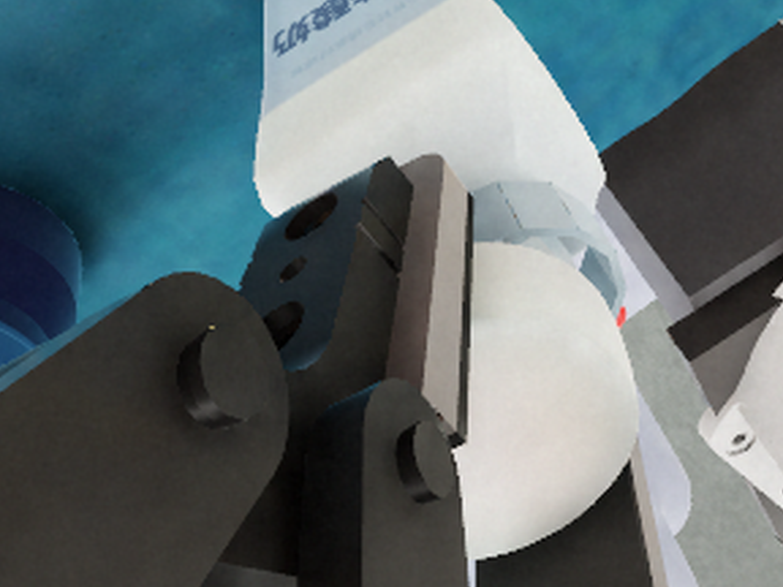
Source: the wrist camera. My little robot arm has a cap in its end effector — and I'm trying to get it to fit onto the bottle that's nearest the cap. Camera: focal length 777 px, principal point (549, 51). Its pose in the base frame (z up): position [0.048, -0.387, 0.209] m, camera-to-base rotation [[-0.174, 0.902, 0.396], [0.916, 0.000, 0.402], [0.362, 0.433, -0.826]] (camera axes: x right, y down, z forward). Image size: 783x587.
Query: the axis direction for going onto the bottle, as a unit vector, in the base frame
[0.00, 0.00, -1.00]

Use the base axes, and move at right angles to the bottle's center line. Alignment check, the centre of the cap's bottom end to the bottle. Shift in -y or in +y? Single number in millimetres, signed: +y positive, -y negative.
9.1

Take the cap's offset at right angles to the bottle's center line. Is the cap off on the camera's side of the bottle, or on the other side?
the camera's side

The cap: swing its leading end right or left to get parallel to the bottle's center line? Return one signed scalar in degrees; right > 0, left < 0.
-7

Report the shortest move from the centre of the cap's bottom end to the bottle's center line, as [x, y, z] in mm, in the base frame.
[1.1, 9.1, 0.0]

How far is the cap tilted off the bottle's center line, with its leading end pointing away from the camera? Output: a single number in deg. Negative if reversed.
9

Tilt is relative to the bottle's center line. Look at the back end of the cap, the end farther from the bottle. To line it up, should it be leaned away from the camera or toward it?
Away

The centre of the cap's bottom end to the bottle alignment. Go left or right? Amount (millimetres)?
7.8 mm right

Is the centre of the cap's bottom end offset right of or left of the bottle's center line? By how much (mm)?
7.8 mm left

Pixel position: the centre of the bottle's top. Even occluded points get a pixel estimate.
(521, 319)

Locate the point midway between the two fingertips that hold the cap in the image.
(474, 345)

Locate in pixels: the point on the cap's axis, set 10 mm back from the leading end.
(481, 417)

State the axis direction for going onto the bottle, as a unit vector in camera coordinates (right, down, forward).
[-0.36, -0.43, 0.83]

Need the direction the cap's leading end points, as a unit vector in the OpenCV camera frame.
[-0.20, -0.34, 0.92]

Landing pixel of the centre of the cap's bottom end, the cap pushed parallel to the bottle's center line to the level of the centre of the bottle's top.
(459, 323)

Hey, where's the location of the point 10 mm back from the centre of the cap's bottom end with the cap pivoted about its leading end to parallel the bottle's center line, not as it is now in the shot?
(495, 421)
